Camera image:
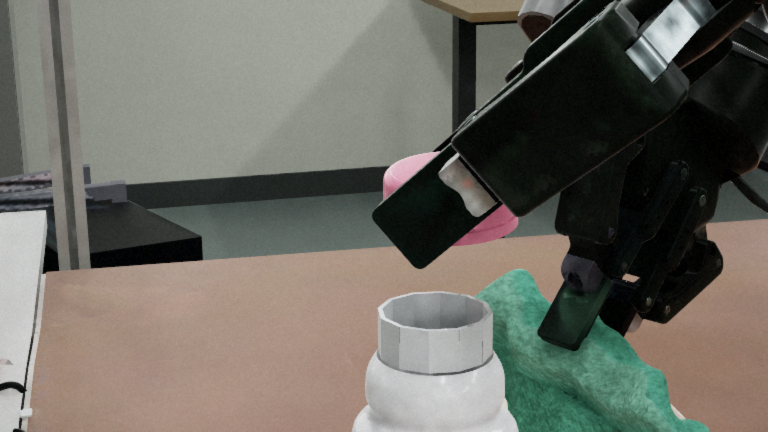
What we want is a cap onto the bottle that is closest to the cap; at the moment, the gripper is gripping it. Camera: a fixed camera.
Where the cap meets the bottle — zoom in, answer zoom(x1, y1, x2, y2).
zoom(300, 110, 560, 370)
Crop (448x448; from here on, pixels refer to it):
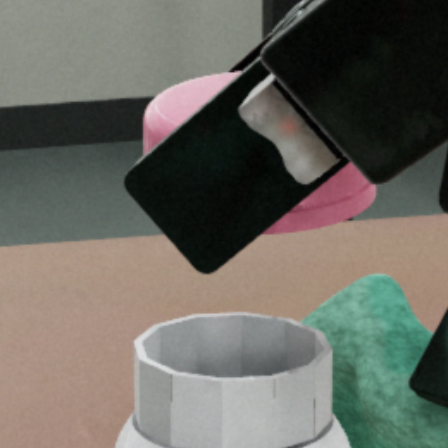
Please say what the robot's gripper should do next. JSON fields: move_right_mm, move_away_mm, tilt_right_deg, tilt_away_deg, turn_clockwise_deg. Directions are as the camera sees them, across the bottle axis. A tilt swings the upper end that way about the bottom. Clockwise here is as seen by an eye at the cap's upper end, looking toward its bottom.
{"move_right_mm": -4.7, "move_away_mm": -8.2, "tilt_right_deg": 1, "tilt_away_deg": 4, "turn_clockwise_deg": 0}
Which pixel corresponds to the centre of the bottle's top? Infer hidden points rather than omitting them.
(232, 345)
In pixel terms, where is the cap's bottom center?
(260, 191)
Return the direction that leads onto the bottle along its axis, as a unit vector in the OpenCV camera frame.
[0.01, 0.96, 0.28]
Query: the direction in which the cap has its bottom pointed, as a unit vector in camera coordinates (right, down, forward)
[0.03, 0.94, 0.35]
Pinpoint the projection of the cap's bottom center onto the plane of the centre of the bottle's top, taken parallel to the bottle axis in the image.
(259, 329)
